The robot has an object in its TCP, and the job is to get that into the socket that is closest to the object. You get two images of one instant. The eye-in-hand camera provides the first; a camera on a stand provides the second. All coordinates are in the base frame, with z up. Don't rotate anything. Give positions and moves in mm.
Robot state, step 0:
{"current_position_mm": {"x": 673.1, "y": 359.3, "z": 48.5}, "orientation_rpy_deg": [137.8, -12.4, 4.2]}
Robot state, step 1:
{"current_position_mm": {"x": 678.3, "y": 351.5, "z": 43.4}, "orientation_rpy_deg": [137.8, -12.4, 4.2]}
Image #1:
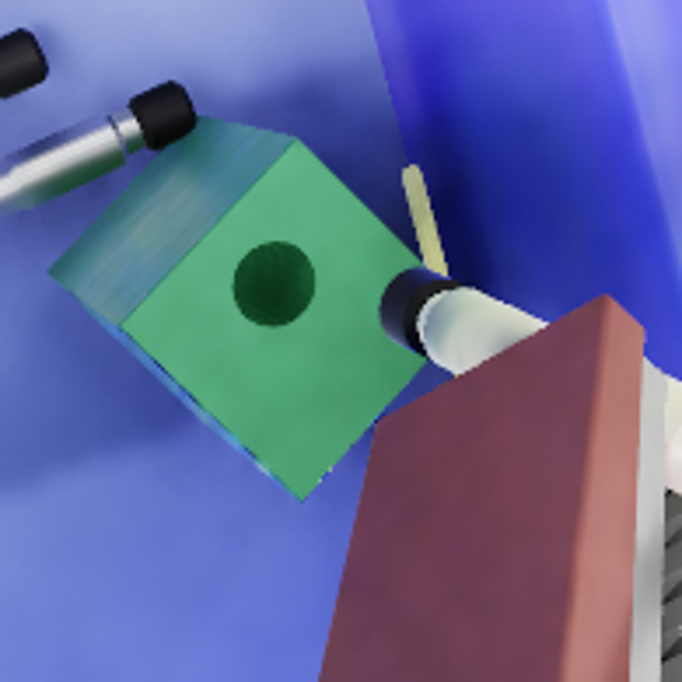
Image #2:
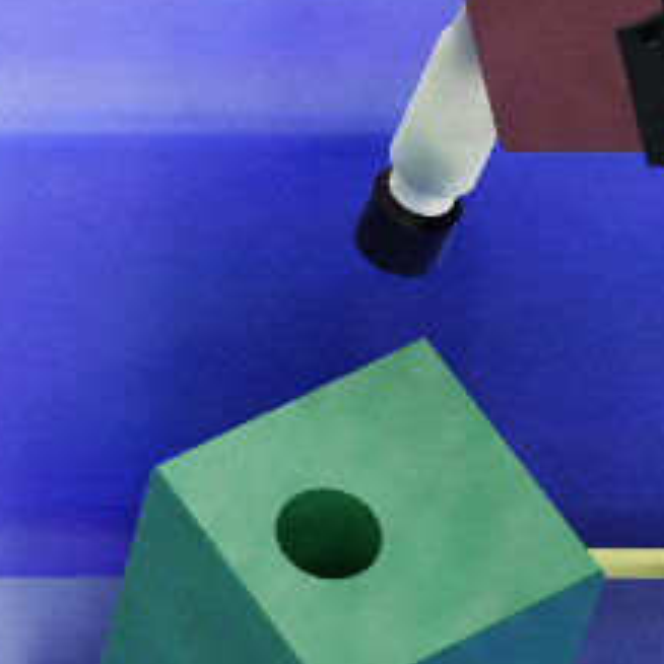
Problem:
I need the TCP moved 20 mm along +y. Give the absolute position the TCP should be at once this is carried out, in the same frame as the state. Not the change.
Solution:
{"x": 678.3, "y": 371.5, "z": 43.4}

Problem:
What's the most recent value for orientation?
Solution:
[137.8, -12.4, 4.2]

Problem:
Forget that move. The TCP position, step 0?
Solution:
{"x": 673.1, "y": 359.3, "z": 48.5}
